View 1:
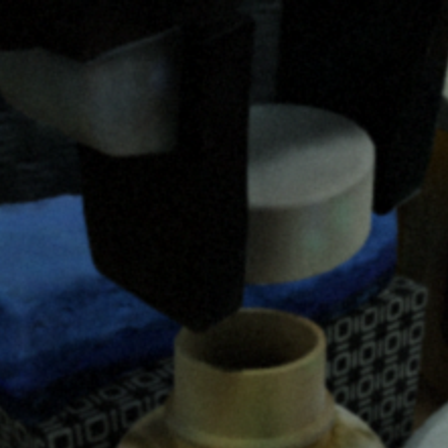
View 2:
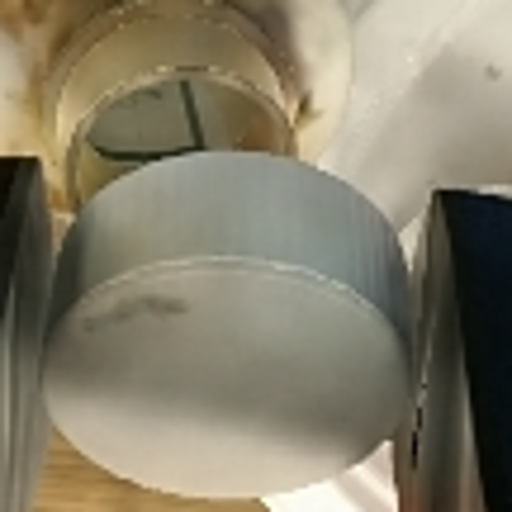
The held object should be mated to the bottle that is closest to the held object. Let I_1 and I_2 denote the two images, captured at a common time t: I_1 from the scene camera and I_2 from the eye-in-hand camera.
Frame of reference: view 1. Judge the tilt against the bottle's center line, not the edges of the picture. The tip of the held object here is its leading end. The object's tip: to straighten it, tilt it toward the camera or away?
Toward, by 13.0°.

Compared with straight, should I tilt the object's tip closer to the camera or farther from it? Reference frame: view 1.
Closer to the camera.

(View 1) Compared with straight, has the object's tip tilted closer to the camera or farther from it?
Farther from the camera.

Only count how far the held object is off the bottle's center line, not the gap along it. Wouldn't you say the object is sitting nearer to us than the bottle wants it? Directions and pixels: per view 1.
No

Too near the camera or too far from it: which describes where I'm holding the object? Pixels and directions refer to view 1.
Too far from it.

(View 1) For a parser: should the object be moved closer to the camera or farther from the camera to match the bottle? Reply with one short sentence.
It should be moved closer to the camera.

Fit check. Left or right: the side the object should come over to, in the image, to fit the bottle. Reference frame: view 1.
Left

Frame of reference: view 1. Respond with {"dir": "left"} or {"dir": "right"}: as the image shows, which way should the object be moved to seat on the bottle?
{"dir": "left"}

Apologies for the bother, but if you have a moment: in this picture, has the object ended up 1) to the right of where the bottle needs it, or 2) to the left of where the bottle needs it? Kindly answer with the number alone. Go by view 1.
1
